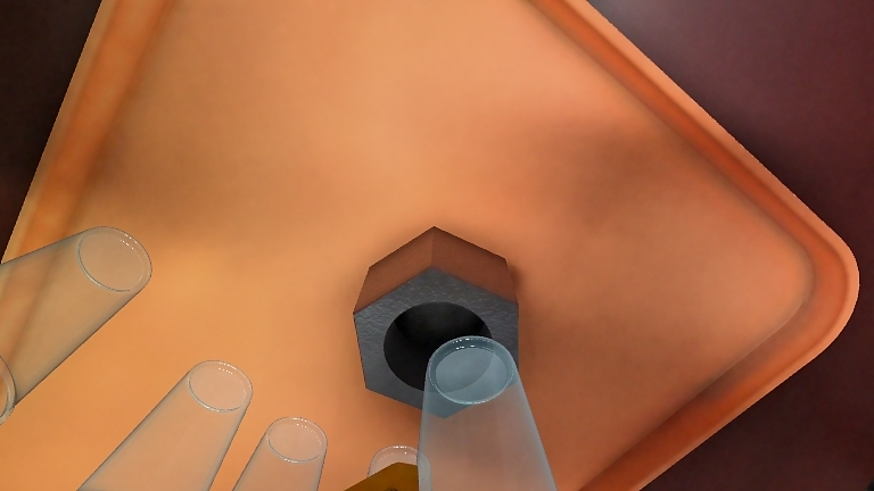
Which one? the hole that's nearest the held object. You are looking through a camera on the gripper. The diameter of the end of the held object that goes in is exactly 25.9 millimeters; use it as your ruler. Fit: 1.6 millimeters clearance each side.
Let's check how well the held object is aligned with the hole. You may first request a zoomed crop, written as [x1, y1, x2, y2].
[360, 220, 630, 490]
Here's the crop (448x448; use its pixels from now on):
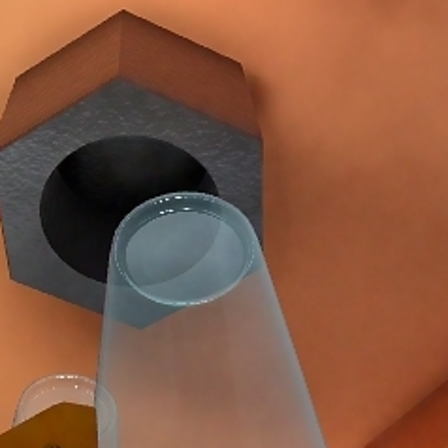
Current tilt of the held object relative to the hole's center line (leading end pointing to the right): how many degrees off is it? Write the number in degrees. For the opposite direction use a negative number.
-1
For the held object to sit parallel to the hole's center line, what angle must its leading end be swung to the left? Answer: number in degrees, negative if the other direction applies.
-1
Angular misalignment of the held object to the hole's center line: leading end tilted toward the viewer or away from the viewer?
toward
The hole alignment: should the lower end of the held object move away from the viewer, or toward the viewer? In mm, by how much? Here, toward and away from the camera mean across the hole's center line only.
5.5 mm toward
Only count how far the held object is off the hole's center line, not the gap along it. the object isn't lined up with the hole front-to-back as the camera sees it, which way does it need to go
forward, toward the camera
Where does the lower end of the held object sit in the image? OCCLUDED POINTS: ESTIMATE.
(184, 251)
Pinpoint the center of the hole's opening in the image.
(130, 214)
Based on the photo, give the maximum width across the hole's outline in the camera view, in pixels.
182
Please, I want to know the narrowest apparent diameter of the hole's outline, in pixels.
151
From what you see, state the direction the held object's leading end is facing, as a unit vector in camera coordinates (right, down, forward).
[-0.01, -0.44, 0.90]
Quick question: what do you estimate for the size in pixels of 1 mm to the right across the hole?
6.2
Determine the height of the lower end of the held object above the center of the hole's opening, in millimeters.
2.3
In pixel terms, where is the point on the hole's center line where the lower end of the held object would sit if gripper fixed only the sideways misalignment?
(130, 223)
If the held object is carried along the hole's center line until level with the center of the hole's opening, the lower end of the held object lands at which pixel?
(183, 241)
